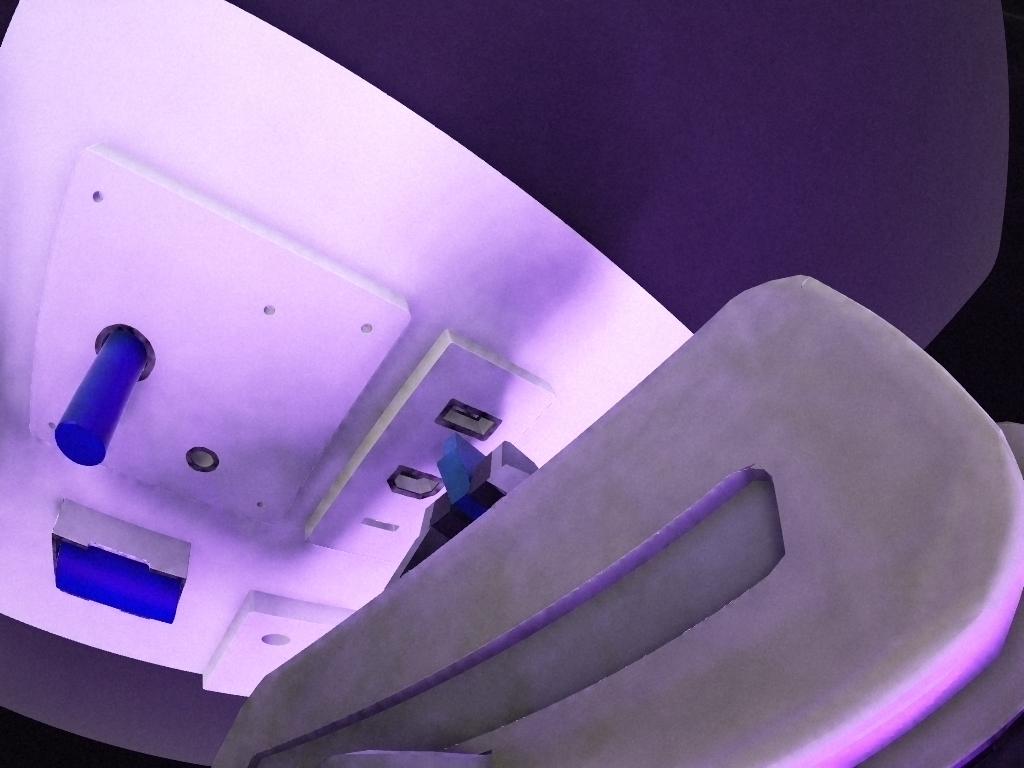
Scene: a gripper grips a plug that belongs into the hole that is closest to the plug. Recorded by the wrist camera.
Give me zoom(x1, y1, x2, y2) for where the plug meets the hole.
zoom(370, 380, 550, 560)
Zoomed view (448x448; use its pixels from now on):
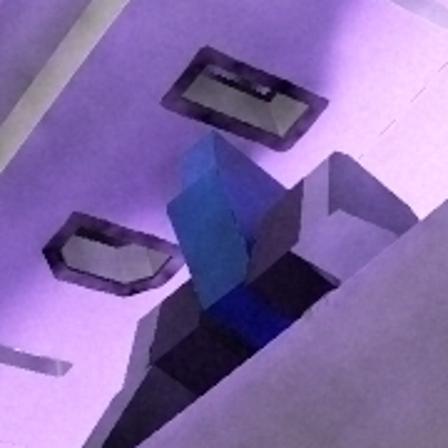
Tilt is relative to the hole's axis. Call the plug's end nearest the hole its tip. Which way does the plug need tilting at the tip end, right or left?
Left
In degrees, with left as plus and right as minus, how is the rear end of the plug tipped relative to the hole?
+7°
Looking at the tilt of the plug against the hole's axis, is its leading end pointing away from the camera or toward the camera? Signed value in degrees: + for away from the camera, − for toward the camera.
+11
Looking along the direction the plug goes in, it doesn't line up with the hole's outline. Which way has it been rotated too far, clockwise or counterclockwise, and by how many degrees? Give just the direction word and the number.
clockwise 11
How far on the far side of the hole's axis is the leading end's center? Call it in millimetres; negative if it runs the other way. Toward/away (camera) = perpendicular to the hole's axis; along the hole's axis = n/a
+2.1
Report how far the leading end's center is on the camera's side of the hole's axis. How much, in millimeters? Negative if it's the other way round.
-2.1
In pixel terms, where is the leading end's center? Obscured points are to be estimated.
[244, 180]
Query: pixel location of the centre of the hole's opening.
[247, 103]
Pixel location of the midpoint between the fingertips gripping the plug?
[281, 261]
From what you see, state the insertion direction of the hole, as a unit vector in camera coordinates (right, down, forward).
[-0.29, -0.60, 0.75]
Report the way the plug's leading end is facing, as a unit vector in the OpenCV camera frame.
[-0.13, -0.48, 0.87]
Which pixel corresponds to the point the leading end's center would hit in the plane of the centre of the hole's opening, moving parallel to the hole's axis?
[224, 121]
